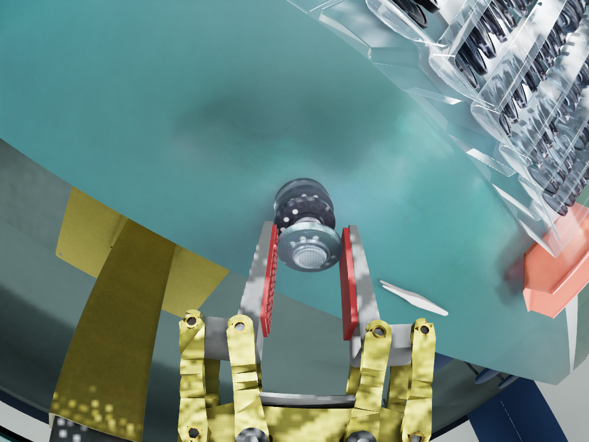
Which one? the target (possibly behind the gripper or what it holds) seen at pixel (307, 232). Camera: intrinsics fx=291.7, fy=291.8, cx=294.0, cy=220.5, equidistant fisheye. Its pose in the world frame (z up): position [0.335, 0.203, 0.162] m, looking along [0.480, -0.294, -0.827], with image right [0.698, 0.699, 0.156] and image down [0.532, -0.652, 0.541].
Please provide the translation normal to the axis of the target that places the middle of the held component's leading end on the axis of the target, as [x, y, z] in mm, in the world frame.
[-3.0, 2.8, 0.0]

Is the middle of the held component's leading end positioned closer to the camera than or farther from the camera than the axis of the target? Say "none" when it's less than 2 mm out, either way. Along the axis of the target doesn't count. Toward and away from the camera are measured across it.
Farther

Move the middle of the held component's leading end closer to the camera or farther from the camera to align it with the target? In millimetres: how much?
Closer, 4.0 mm

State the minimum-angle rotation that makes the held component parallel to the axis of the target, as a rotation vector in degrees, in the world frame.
[-15, 2, 0]

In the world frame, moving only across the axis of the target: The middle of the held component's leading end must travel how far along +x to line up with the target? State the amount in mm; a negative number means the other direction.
-3.0

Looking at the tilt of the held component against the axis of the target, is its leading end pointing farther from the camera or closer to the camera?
Closer

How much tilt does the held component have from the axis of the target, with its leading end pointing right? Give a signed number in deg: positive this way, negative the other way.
14.4

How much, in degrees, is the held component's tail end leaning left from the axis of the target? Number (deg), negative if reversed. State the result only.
14.4

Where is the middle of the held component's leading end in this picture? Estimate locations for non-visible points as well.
(309, 245)

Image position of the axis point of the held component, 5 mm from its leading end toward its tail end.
(309, 252)

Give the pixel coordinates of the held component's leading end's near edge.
(300, 222)

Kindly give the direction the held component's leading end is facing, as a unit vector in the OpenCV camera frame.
[0.06, -0.67, 0.74]

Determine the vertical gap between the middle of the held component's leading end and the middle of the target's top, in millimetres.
7.0 mm

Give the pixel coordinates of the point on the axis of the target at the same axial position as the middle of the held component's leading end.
(309, 239)

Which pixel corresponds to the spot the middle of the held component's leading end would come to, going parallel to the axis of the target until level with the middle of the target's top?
(307, 238)

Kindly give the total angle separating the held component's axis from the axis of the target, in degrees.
15.4°
